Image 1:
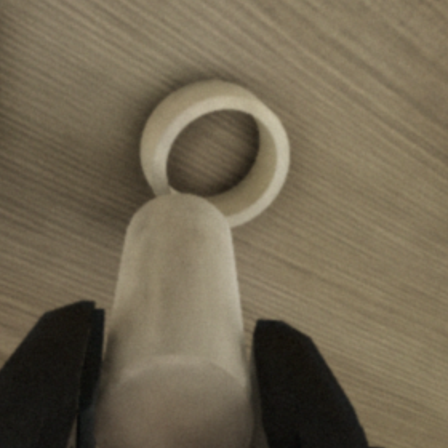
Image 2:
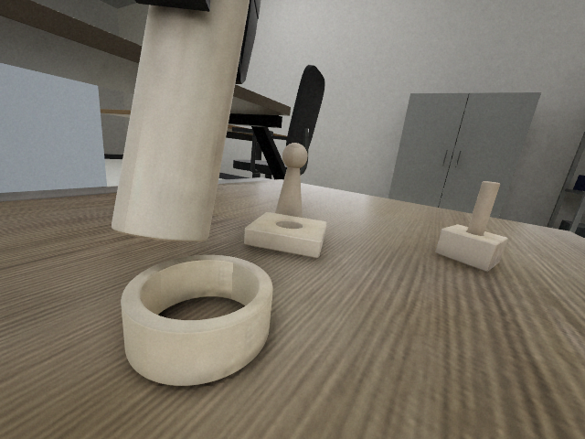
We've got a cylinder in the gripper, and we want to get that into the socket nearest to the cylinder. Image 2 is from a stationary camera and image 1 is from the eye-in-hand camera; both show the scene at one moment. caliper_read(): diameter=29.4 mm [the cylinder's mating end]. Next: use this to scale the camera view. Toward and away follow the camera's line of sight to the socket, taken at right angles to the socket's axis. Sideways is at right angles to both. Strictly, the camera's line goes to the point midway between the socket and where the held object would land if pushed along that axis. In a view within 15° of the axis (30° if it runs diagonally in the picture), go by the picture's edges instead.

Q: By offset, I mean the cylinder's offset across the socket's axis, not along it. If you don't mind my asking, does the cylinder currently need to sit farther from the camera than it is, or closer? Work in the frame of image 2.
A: closer
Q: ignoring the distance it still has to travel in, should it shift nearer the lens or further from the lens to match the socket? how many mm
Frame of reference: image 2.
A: nearer the lens, 20.5 mm
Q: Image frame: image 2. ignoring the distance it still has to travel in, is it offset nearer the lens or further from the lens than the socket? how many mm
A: further from the lens, 20.5 mm
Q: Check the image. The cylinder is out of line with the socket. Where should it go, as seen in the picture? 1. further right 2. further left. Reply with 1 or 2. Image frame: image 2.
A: 1
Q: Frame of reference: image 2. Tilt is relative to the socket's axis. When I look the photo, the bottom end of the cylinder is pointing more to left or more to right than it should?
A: left
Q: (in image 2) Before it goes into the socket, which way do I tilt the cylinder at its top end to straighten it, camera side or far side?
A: Camera side
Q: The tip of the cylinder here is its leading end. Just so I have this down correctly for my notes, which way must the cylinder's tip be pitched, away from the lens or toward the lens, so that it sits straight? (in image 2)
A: Away
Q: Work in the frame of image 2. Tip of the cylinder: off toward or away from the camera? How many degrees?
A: Toward, 12°
